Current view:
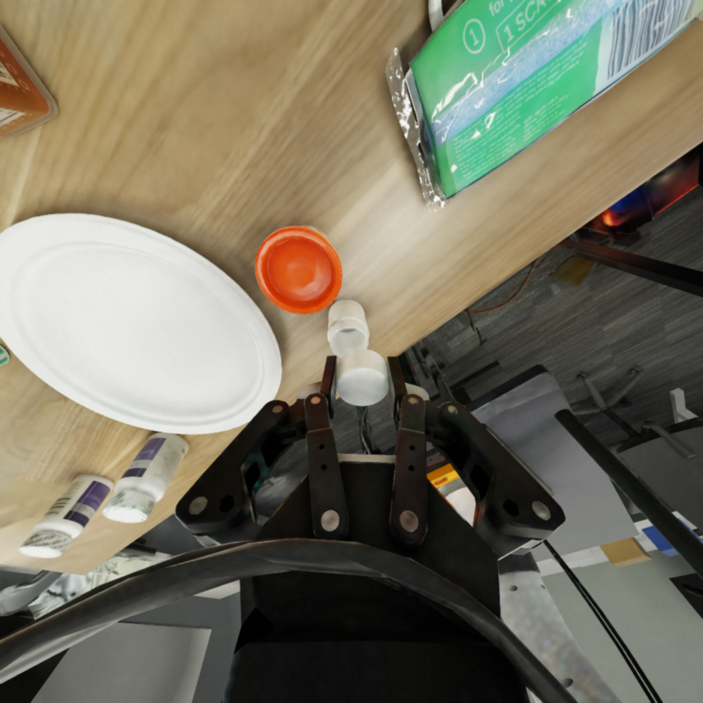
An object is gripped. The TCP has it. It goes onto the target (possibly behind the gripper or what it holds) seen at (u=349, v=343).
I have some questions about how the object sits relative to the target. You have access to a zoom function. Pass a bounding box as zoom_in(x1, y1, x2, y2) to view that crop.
zoom_in(300, 320, 400, 420)
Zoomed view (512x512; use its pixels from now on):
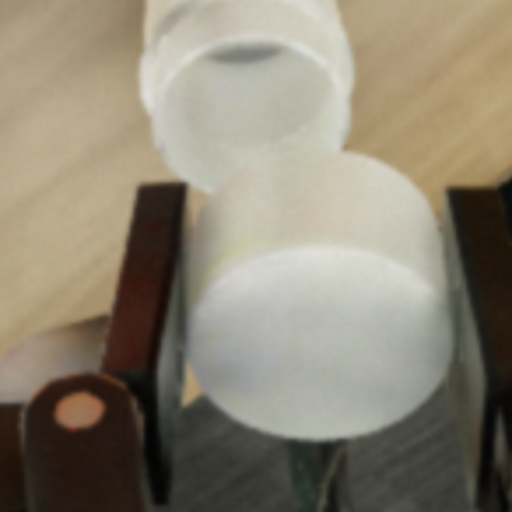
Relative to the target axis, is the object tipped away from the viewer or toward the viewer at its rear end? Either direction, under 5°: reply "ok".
ok
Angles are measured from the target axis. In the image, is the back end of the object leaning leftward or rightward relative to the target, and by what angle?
Leftward, 4°
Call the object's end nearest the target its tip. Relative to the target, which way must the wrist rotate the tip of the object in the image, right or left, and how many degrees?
Left, 4 degrees
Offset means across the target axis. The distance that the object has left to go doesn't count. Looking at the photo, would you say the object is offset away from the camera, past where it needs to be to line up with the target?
Yes
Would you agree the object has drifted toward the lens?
No
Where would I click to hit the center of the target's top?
[250, 122]
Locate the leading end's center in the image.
[315, 247]
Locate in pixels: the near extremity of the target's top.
[240, 34]
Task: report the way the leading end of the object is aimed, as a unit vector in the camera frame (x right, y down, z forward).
[0.01, -0.60, 0.80]
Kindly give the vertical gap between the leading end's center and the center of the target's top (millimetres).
26.3 mm
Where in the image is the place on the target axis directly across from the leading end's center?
[259, 233]
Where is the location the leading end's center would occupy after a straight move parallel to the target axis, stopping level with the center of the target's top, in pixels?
[300, 135]
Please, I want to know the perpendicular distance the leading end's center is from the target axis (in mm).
7.8 mm
